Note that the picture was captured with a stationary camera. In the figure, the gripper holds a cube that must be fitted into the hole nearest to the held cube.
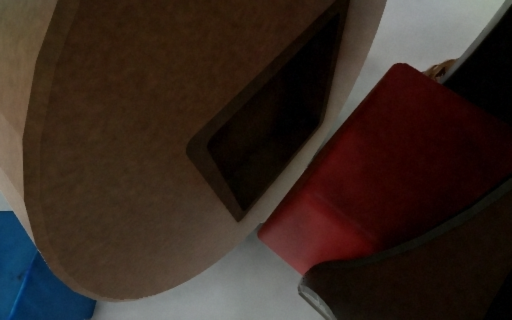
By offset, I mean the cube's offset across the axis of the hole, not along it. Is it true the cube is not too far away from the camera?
Yes
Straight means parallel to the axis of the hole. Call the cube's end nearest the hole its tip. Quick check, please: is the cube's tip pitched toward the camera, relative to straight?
Yes
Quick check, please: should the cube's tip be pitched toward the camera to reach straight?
No
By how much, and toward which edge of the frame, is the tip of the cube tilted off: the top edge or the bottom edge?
5° toward the top edge
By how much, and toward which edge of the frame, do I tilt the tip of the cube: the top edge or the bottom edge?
5° toward the bottom edge
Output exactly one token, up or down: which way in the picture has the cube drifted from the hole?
down
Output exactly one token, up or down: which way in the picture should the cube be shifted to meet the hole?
up
